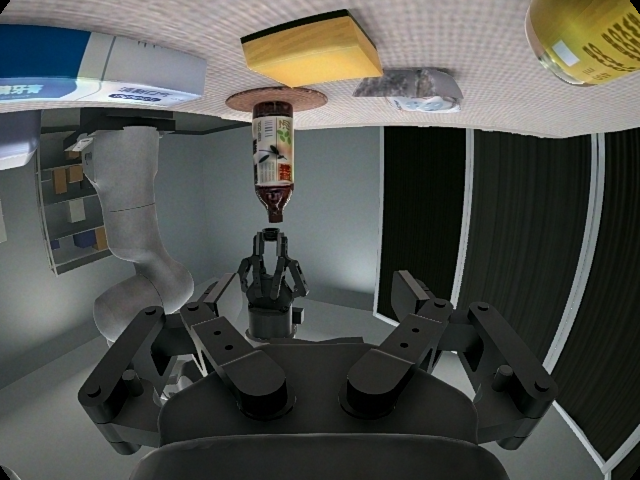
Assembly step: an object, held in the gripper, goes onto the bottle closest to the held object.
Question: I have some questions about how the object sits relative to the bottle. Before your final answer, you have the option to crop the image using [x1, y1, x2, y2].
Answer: [210, 170, 310, 270]
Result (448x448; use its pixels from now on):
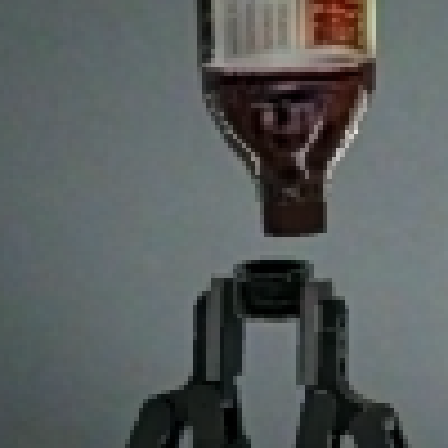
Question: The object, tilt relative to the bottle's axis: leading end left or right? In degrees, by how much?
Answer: Right, 1 deg
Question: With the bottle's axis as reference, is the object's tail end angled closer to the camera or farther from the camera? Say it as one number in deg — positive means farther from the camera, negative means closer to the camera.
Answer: -1
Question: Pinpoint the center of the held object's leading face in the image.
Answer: (272, 266)
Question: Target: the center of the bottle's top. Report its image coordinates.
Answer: (294, 231)
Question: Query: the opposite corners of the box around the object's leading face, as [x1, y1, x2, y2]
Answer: [232, 258, 312, 275]
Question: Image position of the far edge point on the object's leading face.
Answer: (272, 258)
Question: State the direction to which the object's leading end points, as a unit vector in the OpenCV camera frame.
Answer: [0.00, -0.97, -0.25]
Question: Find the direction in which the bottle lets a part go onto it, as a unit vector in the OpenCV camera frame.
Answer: [-0.01, -0.96, -0.27]
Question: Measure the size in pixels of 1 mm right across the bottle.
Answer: 2.8
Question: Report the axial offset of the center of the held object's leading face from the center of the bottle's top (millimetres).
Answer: 14 mm
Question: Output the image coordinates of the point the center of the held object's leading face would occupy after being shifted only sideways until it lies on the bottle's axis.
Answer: (296, 270)
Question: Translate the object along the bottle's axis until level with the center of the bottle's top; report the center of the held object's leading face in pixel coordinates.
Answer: (270, 228)
